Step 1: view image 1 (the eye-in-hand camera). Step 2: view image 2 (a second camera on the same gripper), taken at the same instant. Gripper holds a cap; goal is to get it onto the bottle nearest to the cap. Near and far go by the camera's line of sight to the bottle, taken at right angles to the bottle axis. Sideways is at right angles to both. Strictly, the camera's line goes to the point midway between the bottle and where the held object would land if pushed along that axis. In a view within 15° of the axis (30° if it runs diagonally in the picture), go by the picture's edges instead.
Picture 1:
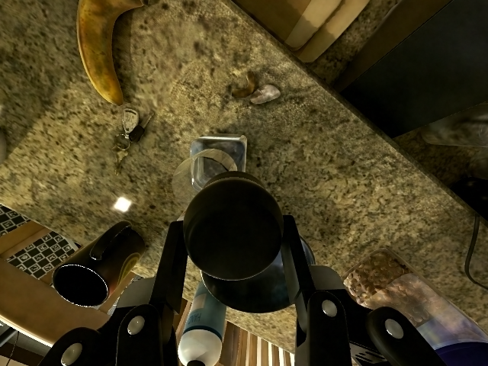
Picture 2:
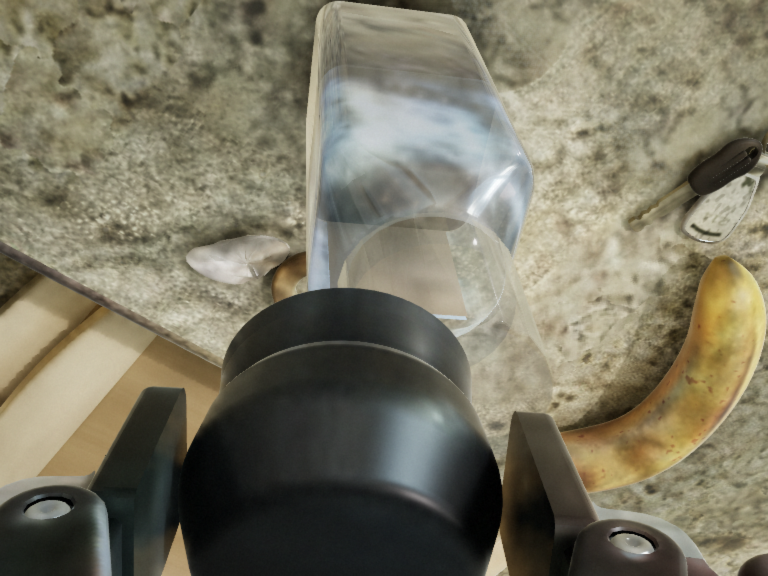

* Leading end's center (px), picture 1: x=234, y=204
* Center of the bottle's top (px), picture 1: x=202, y=187
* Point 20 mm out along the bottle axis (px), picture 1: x=194, y=199
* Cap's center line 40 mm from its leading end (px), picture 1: x=233, y=242
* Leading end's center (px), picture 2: x=346, y=387
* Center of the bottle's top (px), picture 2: x=449, y=403
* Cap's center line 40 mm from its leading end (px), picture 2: x=338, y=569
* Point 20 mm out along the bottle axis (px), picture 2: x=465, y=480
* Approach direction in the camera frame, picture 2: [-0.08, -0.60, 0.80]
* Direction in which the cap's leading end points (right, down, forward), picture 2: [0.00, -0.59, 0.81]
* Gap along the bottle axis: 6 mm
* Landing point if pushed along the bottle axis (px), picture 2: x=345, y=366
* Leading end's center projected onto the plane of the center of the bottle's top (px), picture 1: x=235, y=201
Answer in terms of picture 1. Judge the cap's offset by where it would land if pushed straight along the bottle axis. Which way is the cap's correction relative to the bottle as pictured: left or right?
Left
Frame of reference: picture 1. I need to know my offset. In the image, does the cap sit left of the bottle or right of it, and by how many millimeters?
Right of it, 24 mm
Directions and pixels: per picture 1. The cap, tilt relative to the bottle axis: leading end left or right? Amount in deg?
Left, 4°
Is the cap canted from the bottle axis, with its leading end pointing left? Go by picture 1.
Yes
